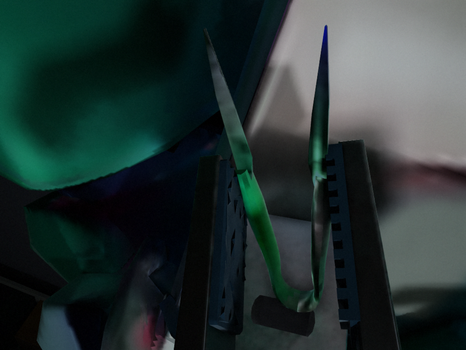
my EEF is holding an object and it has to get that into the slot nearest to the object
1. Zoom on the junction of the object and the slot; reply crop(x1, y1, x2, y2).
crop(200, 150, 400, 350)
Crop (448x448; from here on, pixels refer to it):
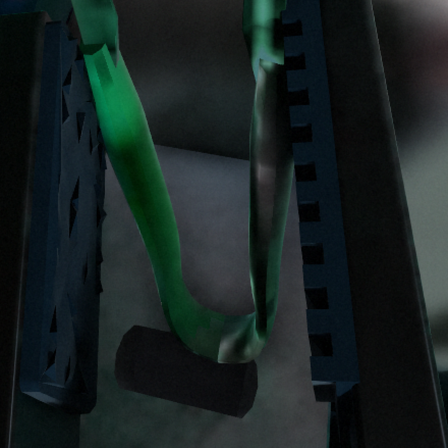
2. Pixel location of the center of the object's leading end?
x=223, y=342
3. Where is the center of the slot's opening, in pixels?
x=185, y=369
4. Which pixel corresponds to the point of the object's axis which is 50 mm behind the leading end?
x=200, y=175
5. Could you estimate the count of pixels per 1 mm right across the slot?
5.6
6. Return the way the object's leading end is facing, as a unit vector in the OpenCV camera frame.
[0.19, 0.72, 0.67]
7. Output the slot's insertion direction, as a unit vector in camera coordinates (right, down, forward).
[0.05, 0.73, 0.68]
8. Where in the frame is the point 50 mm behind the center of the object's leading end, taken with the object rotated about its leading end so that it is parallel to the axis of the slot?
x=250, y=169
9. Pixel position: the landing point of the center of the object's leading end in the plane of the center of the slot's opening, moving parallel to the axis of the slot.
x=223, y=347
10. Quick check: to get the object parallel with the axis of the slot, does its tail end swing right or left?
right
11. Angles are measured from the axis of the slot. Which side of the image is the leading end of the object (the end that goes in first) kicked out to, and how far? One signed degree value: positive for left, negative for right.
-8°
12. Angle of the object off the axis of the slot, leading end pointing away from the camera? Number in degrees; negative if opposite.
+2
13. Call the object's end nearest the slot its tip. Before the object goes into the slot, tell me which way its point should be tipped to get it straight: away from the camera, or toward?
Toward
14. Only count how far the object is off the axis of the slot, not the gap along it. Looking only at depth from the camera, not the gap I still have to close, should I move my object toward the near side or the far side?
Toward the near side.
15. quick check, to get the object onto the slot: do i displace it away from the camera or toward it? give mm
toward the camera, 5.6 mm
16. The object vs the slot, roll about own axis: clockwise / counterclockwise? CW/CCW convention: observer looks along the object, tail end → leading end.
clockwise
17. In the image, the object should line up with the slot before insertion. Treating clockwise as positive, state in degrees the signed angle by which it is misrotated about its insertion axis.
+2°
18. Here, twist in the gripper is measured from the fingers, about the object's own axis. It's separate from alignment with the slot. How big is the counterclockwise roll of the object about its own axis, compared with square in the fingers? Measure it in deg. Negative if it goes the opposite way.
-9
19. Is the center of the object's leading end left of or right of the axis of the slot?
right
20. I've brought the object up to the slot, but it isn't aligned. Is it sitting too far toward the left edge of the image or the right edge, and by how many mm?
The right edge, 6.2 mm
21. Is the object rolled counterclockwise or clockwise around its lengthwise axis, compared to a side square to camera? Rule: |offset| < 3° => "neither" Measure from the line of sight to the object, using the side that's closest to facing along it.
clockwise
